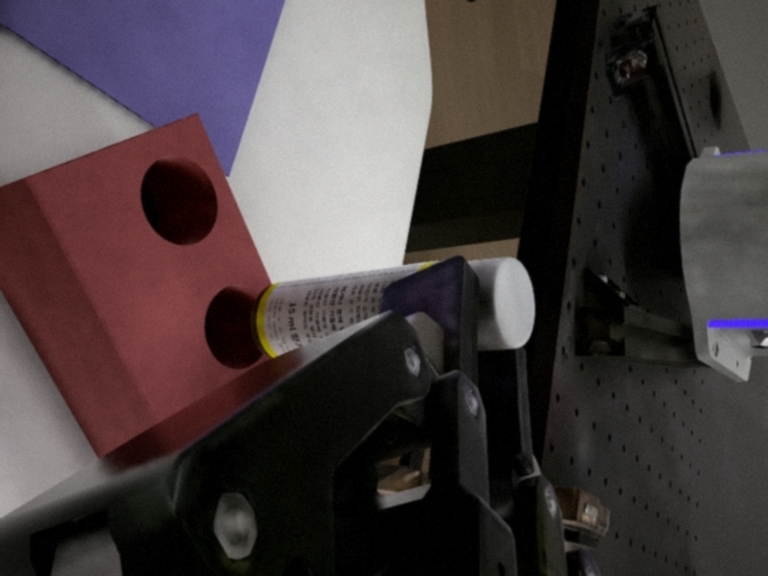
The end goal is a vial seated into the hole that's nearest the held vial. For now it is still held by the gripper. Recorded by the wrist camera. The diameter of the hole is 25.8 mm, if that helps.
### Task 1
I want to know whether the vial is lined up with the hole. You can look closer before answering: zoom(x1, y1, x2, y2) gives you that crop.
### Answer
zoom(220, 130, 650, 560)
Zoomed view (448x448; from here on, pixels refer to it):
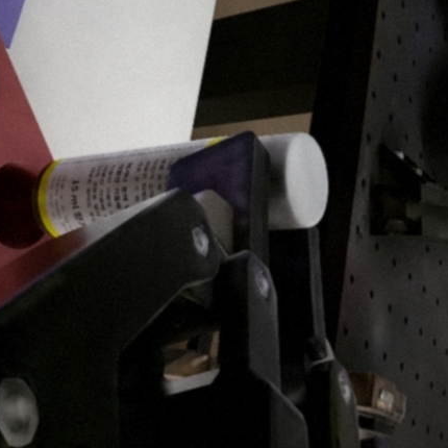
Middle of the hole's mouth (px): (20, 204)
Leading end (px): (61, 200)
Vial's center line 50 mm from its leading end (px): (204, 189)
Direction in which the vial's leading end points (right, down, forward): [-0.79, 0.08, 0.60]
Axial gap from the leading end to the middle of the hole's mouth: 12.0 mm
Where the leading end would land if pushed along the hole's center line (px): (32, 202)

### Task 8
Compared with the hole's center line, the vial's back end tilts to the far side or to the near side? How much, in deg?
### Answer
Far side, 0.4 degrees

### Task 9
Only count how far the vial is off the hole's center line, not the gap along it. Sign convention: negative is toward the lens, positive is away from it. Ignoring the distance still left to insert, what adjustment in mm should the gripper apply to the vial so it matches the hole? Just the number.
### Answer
-4.9

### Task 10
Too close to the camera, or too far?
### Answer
Too far.
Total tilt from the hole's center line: 0.5 degrees
